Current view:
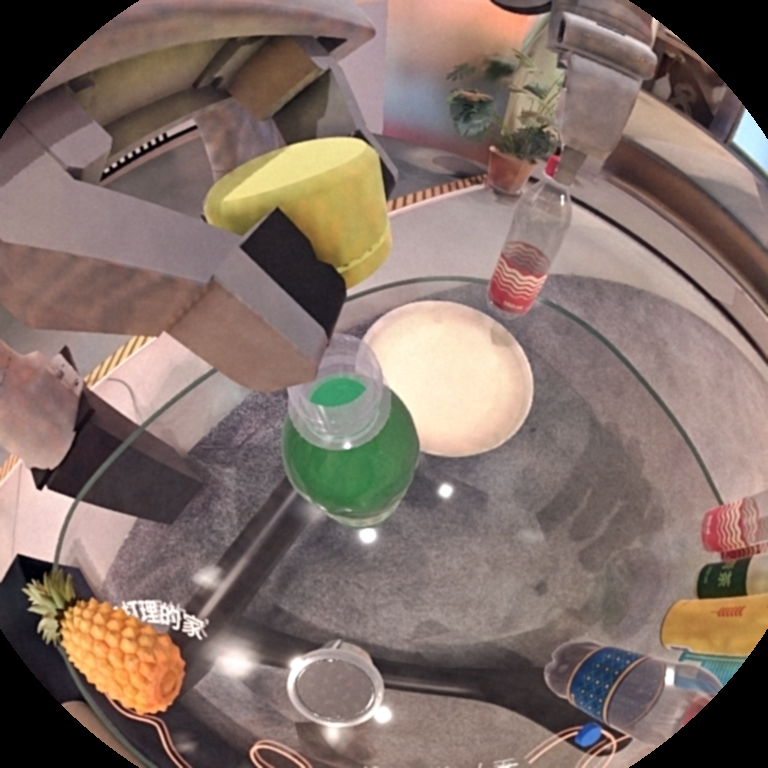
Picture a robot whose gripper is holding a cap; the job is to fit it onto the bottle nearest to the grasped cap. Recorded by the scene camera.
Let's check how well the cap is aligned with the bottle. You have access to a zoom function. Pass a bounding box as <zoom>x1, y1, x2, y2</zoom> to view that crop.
<zoom>70, 50, 490, 470</zoom>
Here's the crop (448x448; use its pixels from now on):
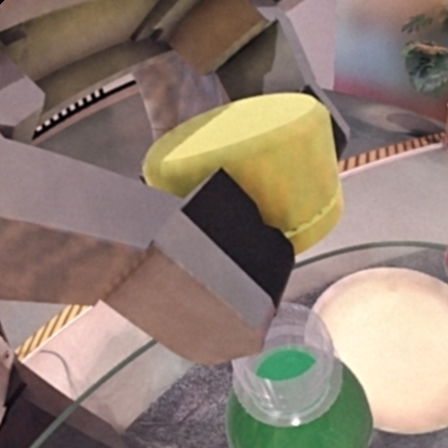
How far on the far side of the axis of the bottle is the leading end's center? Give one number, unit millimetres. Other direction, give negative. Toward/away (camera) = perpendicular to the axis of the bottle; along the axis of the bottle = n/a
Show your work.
Leading end at (259, 215), bottle at (280, 341)
Gap along the axis ≈ 33.8 mm
Pushed straight on, it lands at (278, 320)
Its miss has a component of 21.2 px away from the camera
Scale that way ≈ 3.23 px/mm
Offset = 21.2 / 3.23 = 6.6 mm
So: 6.6
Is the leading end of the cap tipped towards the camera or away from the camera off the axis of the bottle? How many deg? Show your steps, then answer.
If it were straight, the cap would be seen about 54° from end-on
It's seen about 59° from end-on
Its back end leans 59 - 54 = 5° away from the camera, so its leading end points towards the camera
So: 5° towards
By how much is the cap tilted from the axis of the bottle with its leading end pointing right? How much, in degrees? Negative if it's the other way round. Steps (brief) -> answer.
Leading end at (259, 215)
10 mm back along its center line: (244, 168)
If it were straight, that would be at (251, 169)
The difference has a component of 7.5 px left
At about 6.04 px/mm, that's 7.5 / 6.04 = 1.2 mm
Its back end leans asin(1.2 / 10) = 7° that way, so its leading end points right
So: 7
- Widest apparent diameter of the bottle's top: 100 px
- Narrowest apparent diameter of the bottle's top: 85 px
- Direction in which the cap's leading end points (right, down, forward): [0.12, 0.53, 0.84]
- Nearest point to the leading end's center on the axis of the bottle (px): (259, 237)
